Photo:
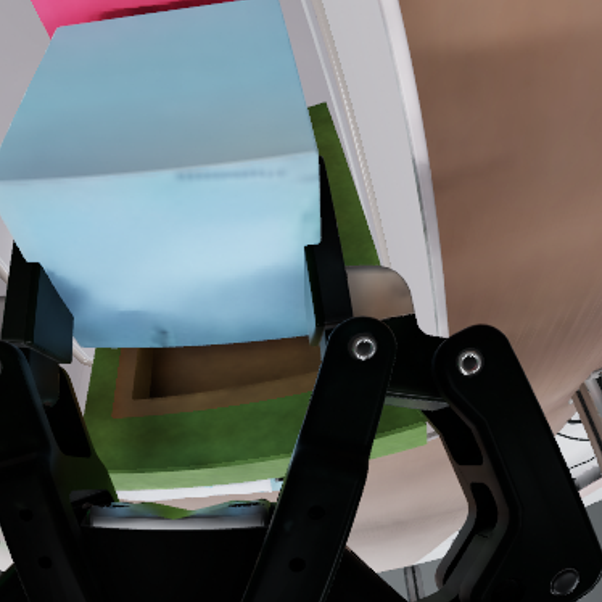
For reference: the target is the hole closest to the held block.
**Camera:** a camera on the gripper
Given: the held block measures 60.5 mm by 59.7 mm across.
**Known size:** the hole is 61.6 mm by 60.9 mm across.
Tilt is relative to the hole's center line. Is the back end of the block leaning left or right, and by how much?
Right, 7.8°
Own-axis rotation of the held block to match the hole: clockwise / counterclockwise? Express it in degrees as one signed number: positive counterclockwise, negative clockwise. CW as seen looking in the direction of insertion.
1.3
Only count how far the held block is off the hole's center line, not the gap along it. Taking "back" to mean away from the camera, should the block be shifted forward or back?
back
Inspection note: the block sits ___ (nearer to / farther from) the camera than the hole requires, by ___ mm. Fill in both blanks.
Nearer to, 4.2 mm
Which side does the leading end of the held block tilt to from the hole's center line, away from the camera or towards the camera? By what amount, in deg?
Away, 7.1°
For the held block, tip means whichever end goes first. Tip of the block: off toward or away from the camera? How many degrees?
Away, 7.1°
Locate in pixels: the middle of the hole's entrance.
(228, 306)
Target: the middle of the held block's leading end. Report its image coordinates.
(199, 253)
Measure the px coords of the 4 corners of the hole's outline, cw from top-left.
(148, 256), (307, 218), (336, 366), (131, 400)
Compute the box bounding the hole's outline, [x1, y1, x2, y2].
[131, 218, 336, 400]
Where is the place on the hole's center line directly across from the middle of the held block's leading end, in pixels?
(195, 244)
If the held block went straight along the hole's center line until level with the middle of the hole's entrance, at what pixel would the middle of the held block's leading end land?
(232, 315)
